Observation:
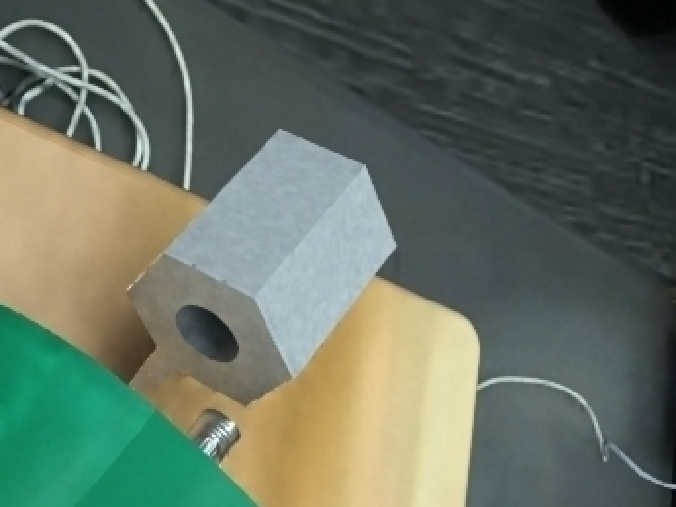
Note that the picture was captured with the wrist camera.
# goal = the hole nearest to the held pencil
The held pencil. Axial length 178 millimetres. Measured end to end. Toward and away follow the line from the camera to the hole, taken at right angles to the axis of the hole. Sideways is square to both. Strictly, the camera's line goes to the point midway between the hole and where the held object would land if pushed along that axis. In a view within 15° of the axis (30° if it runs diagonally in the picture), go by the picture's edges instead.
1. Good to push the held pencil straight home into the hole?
Not yet. Move the held pencil 1.15 cm left and 0.72 cm to the near side. Then push it straight in.
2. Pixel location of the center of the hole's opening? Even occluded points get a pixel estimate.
[206, 334]
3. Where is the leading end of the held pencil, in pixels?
[220, 426]
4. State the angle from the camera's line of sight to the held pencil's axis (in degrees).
60
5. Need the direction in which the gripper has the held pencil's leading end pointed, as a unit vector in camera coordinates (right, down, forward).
[0.56, -0.65, 0.51]
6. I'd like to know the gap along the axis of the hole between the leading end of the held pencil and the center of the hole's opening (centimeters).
0.77
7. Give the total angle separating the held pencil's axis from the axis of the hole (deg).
1
